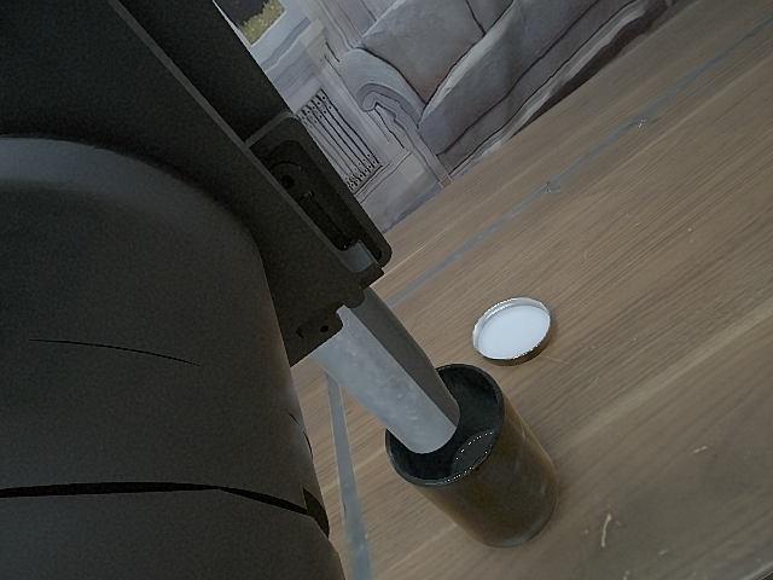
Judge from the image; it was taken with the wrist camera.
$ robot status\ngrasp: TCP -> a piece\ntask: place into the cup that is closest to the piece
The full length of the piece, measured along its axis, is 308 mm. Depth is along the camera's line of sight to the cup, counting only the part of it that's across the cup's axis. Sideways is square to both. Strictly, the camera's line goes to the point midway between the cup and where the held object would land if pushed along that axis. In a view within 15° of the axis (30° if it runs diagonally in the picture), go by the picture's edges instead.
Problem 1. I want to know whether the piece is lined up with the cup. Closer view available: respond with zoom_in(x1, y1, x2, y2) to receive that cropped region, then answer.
zoom_in(280, 350, 510, 580)
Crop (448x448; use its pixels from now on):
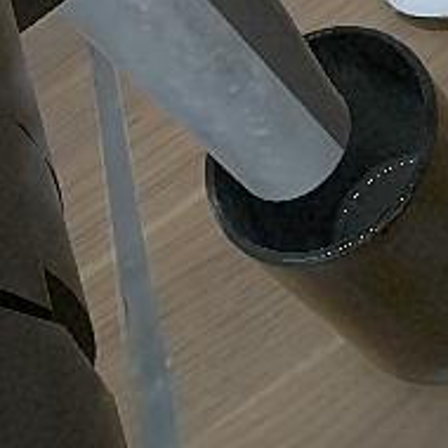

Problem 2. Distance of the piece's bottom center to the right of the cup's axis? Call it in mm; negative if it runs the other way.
-6.8
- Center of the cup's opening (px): (310, 129)
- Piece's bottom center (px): (292, 138)
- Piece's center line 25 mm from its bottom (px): (255, 99)
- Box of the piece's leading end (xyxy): [237, 82, 351, 202]
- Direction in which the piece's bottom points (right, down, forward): [0.55, 0.69, 0.47]
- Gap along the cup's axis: 2.8 mm
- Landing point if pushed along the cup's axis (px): (296, 143)
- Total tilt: 0°
